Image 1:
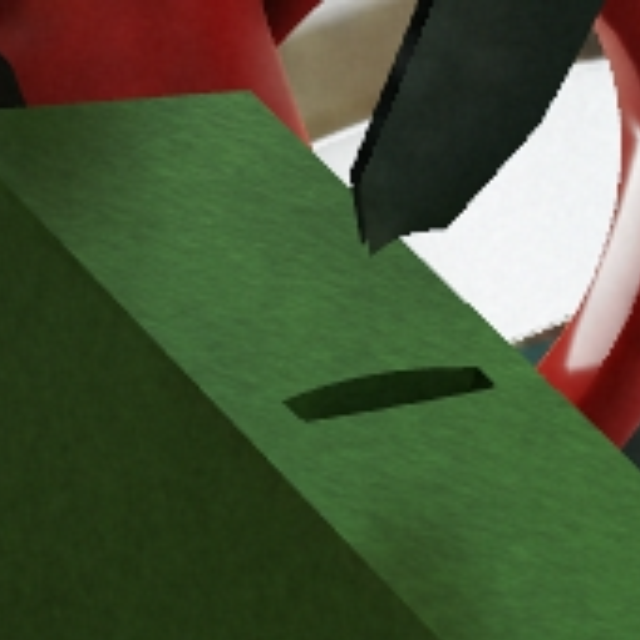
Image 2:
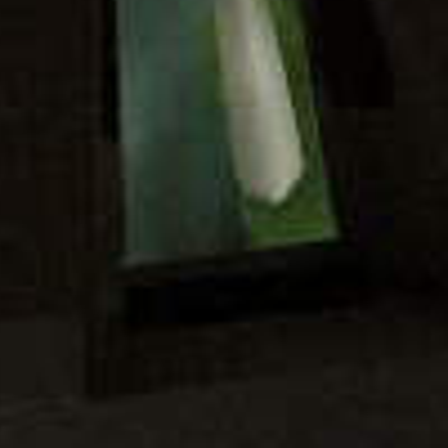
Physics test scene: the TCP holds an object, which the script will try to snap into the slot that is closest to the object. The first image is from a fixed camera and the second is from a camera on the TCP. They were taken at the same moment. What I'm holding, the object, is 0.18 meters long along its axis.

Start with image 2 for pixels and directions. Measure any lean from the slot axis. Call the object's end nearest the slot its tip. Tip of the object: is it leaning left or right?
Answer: Left.

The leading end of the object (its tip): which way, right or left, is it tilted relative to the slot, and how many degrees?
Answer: Left, 6.4°

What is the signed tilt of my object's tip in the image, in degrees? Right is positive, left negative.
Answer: -6.4°

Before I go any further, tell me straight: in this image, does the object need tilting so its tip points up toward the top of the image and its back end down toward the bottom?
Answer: Yes

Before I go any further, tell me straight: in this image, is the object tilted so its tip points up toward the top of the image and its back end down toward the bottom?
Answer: No

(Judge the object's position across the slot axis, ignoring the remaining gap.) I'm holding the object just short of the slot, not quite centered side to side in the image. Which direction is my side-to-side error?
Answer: Leftward.

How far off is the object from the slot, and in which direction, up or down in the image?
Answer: 7.5 mm down

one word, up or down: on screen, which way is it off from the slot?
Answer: down

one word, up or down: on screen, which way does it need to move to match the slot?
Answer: up
